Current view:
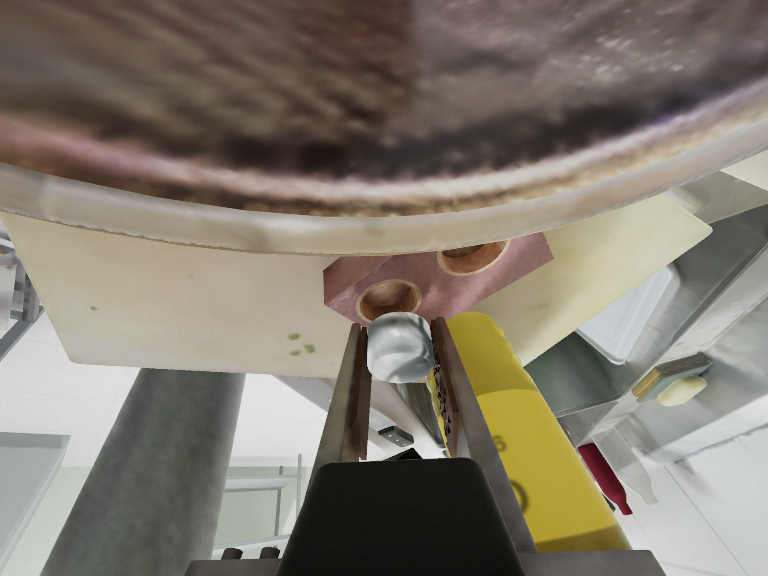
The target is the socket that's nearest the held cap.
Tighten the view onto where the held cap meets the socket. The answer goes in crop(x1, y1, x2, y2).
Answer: crop(340, 260, 470, 390)
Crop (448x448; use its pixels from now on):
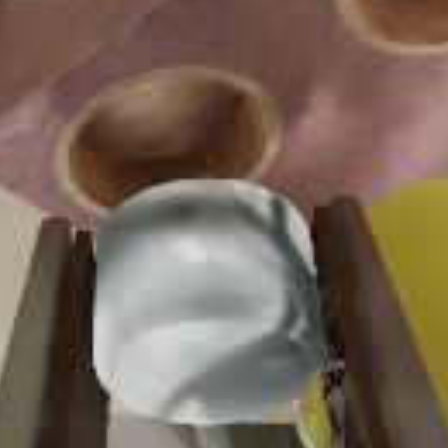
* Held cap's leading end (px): (202, 246)
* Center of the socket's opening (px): (169, 151)
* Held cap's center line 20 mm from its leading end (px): (210, 377)
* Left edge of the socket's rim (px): (70, 176)
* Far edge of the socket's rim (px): (185, 210)
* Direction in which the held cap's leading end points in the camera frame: [-0.01, -0.71, 0.71]
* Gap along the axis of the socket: 16 mm
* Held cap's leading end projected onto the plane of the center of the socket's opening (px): (180, 162)

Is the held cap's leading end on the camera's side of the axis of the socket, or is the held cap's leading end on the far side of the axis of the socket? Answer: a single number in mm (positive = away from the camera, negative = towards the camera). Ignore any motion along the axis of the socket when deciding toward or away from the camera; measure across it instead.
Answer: 3

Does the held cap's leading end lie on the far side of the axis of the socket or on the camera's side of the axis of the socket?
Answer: Far side

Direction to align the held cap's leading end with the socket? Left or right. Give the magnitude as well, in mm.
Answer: Left, 1 mm

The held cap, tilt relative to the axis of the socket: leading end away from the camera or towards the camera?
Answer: Away

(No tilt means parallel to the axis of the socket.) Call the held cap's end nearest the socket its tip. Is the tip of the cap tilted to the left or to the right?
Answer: The tip is tilted to the right.
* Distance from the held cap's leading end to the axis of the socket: 3 mm
